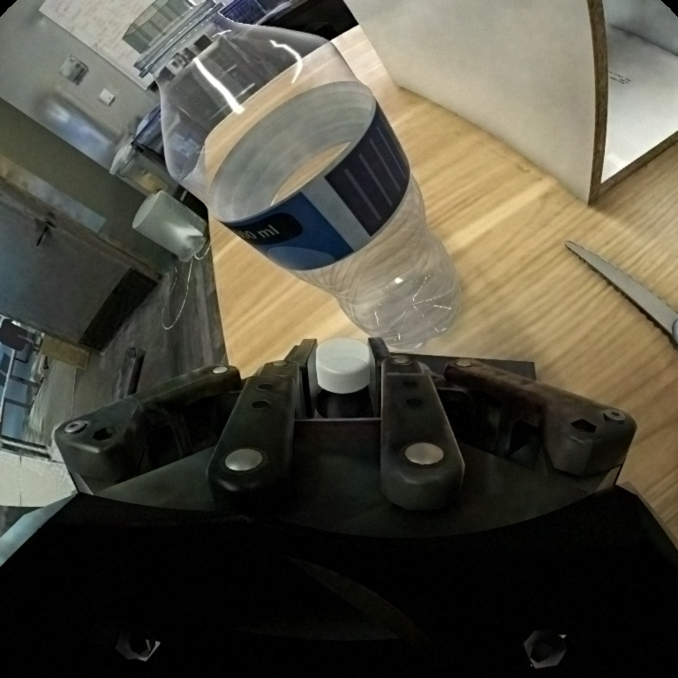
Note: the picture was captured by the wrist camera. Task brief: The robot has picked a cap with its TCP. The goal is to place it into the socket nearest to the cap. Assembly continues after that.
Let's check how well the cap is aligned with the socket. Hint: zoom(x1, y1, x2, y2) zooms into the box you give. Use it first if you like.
zoom(310, 320, 430, 440)
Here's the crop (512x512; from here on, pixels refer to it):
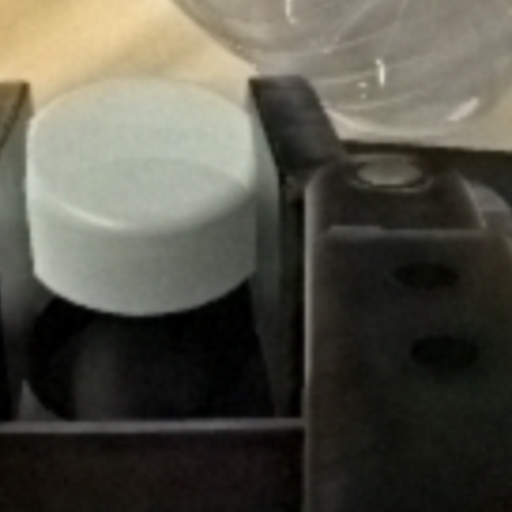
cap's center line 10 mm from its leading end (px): [141, 151]
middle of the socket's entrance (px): [139, 338]
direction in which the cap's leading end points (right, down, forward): [0.04, 0.83, 0.55]
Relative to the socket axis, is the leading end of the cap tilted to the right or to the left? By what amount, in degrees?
left, 10°
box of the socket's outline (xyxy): [22, 256, 258, 429]
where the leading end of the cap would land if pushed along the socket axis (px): [171, 329]
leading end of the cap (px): [144, 230]
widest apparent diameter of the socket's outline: 241 px
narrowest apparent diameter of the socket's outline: 166 px
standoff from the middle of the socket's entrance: 14.5 mm
